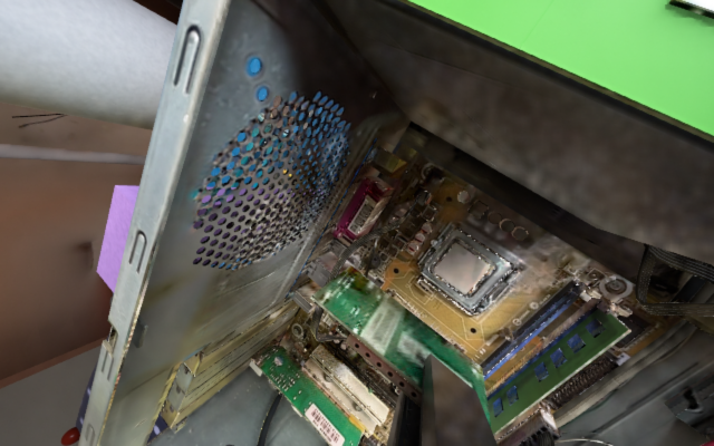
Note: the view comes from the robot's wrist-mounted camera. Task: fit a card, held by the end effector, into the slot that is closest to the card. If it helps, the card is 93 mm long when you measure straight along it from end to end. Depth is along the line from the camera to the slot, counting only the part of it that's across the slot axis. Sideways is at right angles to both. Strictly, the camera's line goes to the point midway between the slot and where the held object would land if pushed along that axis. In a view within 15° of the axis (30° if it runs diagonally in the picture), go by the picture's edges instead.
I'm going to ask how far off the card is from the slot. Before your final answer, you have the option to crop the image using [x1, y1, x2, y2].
[120, 70, 440, 390]
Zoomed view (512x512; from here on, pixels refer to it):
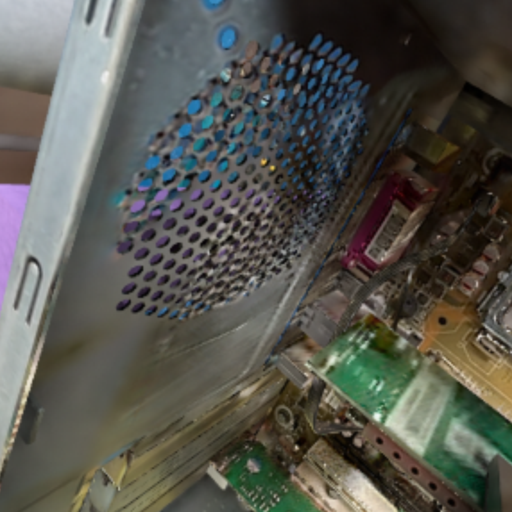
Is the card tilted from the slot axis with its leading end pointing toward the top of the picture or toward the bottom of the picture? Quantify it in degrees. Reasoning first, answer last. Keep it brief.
Leading end at (337, 341)
50 mm back along its center line: (456, 439)
If it were straight, that would be at (455, 443)
The difference has a component of 3.8 px toward the top of the picture
At about 3.26 px/mm, that's 3.8 / 3.26 = 1.2 mm
Its tail end leans asin(1.2 / 50) = 1° that way, so its leading end points toward the bottom of the picture
Final answer: Down, 1°
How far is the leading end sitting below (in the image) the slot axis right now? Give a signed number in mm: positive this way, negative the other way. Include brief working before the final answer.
Leading end at (337, 341), slot at (215, 246)
Gap along the axis ≈ 61.7 mm
Pushed straight in, it lands at (218, 240)
Its miss has a component of 7.1 px toward the top of the picture
Scale that way ≈ 2.66 px/mm
Offset = 7.1 / 2.66 = 2.7 mm
Final answer: -2.7
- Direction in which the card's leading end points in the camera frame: [-0.79, -0.57, 0.22]
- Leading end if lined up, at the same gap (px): (332, 348)
